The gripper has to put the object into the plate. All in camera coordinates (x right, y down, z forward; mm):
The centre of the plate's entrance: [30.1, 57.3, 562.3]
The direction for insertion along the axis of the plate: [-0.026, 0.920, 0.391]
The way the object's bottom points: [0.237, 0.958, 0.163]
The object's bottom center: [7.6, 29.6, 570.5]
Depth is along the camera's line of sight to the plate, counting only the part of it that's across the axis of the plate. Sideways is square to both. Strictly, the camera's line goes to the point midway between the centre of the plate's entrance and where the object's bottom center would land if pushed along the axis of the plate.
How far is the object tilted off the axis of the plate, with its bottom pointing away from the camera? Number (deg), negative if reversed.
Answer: -13

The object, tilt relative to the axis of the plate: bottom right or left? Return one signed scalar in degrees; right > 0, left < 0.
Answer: +16

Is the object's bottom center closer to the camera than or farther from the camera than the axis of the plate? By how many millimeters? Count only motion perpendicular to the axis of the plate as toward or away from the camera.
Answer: 17.2 mm farther

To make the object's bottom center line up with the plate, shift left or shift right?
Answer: Right
